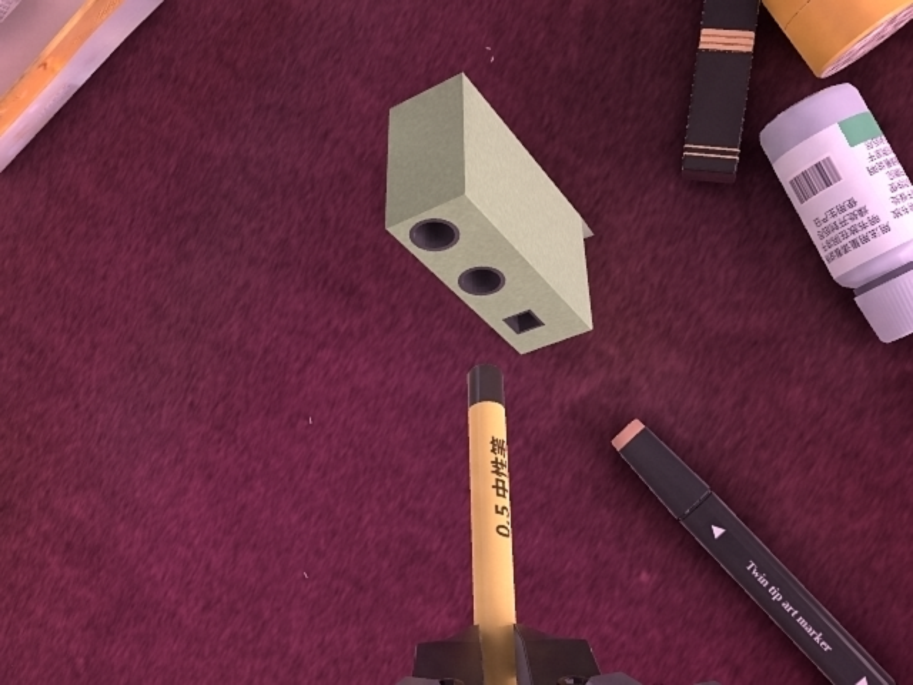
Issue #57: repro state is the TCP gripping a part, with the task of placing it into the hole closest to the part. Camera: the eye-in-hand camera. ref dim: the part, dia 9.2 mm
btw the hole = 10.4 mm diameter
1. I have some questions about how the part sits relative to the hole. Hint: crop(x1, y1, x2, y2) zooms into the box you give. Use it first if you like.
crop(380, 200, 700, 520)
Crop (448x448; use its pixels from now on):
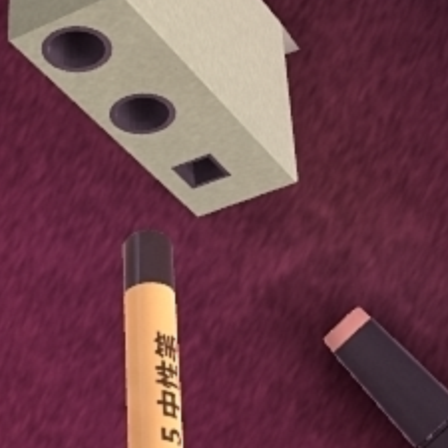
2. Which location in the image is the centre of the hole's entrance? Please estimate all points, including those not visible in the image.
[142, 114]
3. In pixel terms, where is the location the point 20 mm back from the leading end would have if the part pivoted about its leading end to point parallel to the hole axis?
[150, 336]
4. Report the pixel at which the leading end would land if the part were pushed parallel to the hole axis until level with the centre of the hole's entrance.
[143, 126]
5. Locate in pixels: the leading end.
[147, 241]
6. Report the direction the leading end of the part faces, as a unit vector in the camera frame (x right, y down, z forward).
[-0.02, -0.81, 0.58]
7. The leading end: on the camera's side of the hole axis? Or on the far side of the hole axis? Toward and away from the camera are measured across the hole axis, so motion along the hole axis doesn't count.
far side
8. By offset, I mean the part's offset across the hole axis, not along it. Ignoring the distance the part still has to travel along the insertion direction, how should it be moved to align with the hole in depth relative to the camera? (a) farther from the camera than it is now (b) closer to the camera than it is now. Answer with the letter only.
b
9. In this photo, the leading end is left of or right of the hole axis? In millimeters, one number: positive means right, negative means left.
0.1
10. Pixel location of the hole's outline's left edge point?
[115, 115]
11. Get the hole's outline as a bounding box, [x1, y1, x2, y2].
[115, 97, 169, 130]
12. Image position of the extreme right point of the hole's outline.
[169, 113]
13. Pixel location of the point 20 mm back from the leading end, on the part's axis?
[151, 334]
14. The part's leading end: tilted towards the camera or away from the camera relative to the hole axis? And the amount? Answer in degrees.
1.5° away
